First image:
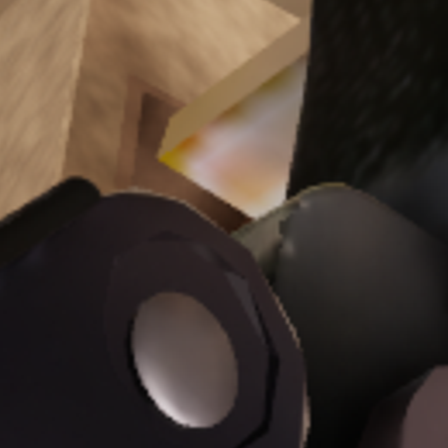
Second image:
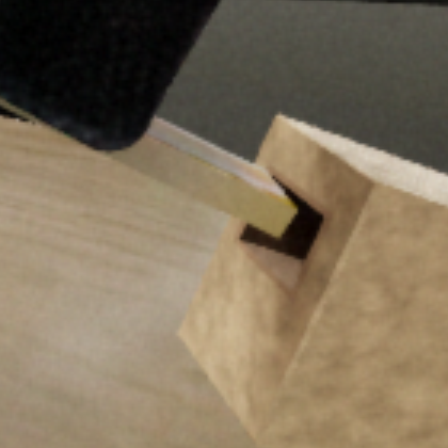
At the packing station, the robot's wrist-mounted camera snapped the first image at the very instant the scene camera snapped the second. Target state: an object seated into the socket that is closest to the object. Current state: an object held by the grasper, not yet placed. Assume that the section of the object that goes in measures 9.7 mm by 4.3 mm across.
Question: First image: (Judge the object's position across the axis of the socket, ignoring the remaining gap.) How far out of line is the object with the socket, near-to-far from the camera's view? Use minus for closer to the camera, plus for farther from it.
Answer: -4.6 mm
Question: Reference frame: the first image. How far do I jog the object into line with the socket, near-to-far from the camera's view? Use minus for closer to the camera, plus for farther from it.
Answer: +4.6 mm
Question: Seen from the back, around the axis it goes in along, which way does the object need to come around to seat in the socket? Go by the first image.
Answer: Counterclockwise
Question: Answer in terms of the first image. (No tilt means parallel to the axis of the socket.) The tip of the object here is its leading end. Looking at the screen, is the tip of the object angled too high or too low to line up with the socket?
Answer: Too high
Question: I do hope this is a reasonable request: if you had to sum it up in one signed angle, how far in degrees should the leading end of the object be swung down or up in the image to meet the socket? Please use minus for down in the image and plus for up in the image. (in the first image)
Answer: -5°
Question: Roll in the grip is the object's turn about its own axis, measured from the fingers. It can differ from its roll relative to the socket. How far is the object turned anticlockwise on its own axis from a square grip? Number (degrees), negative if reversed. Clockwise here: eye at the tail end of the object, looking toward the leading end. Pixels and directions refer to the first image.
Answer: -8
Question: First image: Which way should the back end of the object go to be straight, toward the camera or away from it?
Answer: Away from the camera, by 3°.
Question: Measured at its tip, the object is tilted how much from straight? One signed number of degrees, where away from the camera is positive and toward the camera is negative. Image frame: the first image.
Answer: +3°
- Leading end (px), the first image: (211, 173)
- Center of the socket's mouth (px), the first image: (219, 180)
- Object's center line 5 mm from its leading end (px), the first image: (253, 143)
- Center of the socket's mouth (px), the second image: (279, 228)
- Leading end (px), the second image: (276, 204)
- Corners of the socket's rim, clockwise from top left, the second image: (269, 172), (325, 217), (291, 290), (239, 239)
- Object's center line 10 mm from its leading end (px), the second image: (205, 171)
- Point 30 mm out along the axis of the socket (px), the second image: (63, 154)
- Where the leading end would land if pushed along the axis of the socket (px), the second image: (302, 213)
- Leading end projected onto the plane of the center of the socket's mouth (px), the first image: (183, 199)
